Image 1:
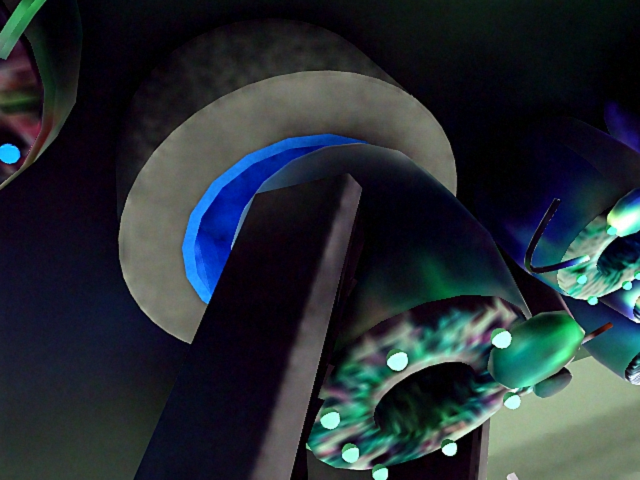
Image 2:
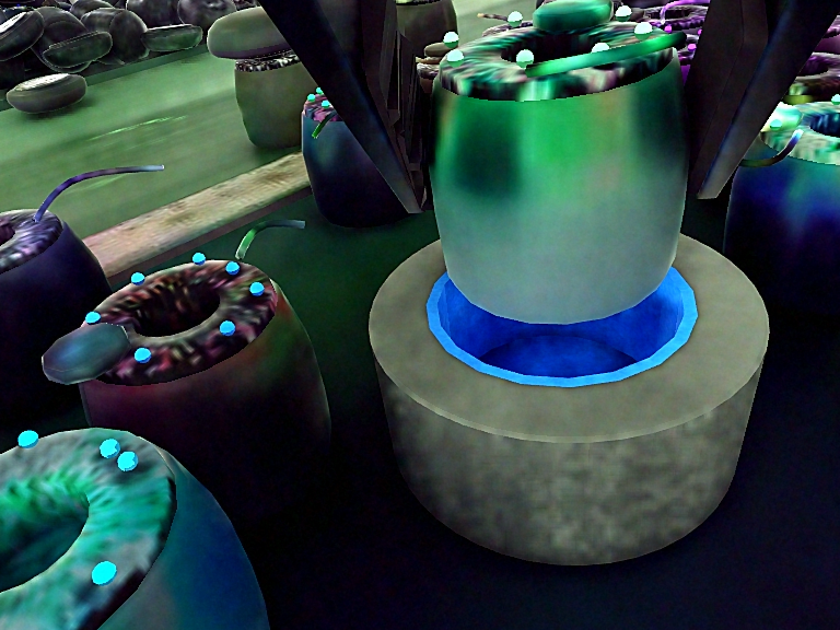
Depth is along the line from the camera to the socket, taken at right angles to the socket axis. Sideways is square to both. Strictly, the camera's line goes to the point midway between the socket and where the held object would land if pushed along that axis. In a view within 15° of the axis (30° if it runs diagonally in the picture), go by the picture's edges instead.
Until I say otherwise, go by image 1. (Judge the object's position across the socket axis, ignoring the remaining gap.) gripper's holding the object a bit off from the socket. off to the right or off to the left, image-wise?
to the right
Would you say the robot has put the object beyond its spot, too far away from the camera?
No
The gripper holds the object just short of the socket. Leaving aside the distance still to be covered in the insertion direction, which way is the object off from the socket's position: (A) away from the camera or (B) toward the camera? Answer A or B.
B
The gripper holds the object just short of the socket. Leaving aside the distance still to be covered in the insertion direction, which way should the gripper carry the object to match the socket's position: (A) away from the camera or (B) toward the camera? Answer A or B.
A
